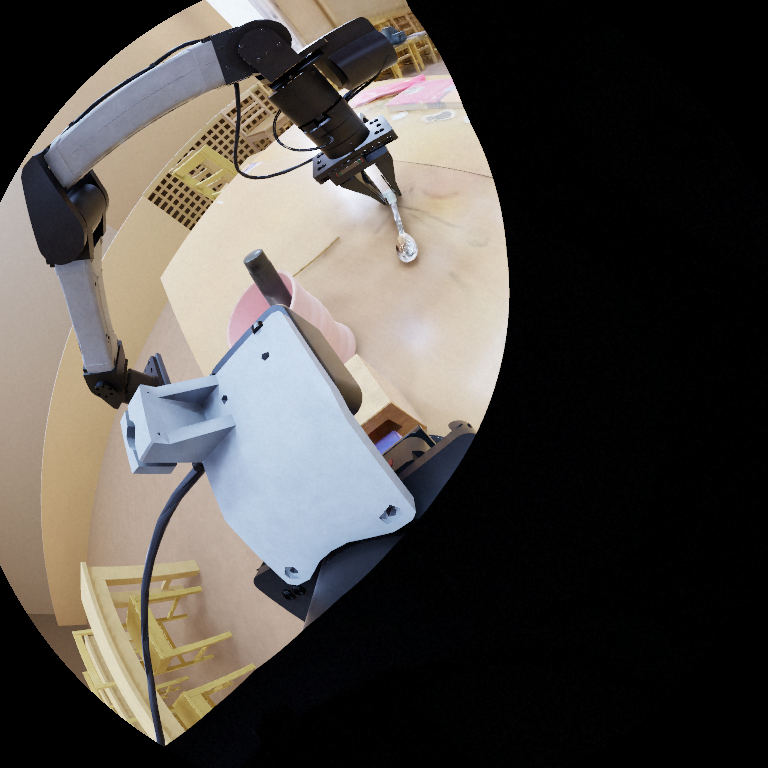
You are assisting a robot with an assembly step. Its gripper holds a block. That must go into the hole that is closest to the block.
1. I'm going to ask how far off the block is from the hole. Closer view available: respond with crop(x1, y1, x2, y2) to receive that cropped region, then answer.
crop(320, 370, 420, 470)
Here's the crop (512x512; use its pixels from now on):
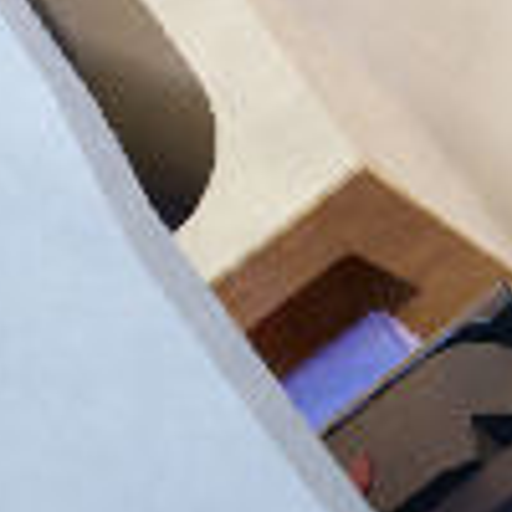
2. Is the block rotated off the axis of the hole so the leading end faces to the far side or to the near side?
far side
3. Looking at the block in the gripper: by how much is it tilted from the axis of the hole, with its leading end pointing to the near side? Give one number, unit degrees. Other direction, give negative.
-6
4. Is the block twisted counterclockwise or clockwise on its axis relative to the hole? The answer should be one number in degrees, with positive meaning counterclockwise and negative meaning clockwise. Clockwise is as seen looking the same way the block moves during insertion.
-3
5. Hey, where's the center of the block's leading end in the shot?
[331, 393]
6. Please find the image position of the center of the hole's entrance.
[304, 338]
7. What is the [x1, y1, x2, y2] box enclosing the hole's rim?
[168, 249, 425, 413]
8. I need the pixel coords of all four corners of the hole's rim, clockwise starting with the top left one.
[168, 391], [349, 249], [425, 290], [265, 413]
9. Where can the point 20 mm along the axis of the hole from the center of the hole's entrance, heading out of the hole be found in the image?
[388, 465]
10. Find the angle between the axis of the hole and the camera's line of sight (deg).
71°
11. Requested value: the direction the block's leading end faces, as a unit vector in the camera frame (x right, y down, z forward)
[-0.49, -0.68, 0.54]
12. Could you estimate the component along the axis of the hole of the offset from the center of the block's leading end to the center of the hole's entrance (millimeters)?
6.4 mm
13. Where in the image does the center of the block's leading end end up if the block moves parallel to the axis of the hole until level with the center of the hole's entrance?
[305, 354]
